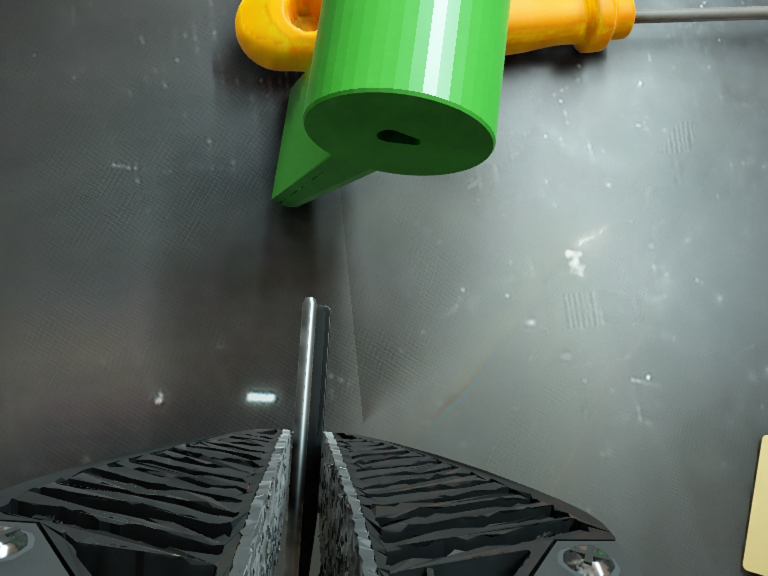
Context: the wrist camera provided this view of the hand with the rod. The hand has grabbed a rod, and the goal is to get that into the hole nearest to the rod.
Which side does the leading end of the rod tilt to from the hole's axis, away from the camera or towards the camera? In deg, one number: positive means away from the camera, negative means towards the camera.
0

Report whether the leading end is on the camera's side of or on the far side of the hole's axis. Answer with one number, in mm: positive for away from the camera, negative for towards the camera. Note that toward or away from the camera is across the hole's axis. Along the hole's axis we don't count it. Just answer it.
-1

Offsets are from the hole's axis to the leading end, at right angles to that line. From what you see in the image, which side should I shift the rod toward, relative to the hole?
The right

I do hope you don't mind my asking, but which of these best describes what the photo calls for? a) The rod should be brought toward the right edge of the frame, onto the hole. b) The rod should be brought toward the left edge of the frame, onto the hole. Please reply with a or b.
a

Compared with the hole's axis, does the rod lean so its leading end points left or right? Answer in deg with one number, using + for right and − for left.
-5

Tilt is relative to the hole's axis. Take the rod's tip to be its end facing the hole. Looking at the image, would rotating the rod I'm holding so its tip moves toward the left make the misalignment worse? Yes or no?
Yes

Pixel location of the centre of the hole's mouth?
(398, 139)

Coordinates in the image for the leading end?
(317, 298)

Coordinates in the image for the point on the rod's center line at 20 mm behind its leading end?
(309, 416)

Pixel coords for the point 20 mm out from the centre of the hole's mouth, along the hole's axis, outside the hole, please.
(383, 242)

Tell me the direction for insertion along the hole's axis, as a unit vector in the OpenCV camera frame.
[0.13, -0.97, 0.21]

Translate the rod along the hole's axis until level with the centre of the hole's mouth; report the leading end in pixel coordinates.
(343, 128)

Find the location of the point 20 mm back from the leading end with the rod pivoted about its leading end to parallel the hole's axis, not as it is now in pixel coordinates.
(299, 415)

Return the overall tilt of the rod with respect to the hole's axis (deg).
5
